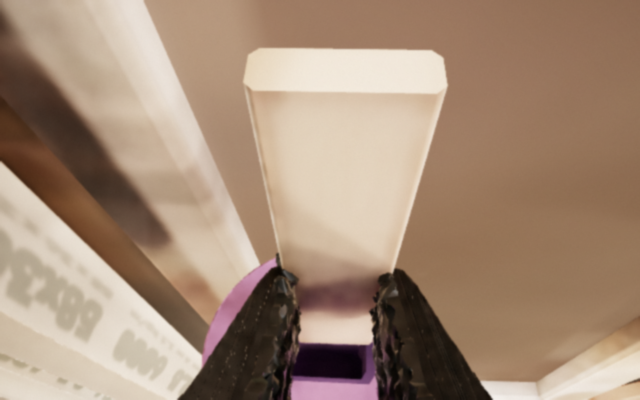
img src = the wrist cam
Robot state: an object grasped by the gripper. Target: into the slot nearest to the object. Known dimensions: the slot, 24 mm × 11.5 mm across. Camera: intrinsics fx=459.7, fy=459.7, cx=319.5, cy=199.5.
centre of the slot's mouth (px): (319,353)
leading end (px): (334,331)
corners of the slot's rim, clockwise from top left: (275,329), (366,333), (366,379), (270,374)
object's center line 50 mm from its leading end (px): (338,231)
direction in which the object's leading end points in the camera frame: [0.02, 0.54, 0.84]
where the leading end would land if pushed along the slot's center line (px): (335,344)
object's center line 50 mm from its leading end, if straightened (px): (333,231)

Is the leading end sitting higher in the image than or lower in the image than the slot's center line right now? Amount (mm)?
higher, 2.3 mm

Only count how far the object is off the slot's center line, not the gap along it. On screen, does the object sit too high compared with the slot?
Yes

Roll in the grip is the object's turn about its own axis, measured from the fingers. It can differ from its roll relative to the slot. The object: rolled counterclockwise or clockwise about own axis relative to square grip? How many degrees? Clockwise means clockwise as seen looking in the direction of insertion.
clockwise, 1°

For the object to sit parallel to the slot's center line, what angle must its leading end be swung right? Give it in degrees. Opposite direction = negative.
1

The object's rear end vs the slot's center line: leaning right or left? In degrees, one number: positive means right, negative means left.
1

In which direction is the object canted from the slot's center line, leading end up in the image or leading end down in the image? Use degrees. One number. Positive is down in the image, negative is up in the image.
0

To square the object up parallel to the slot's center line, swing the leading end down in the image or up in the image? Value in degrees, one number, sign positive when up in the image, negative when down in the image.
0

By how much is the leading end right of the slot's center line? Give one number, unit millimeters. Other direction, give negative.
4.0

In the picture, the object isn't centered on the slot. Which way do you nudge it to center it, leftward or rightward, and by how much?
Leftward, 4.0 mm
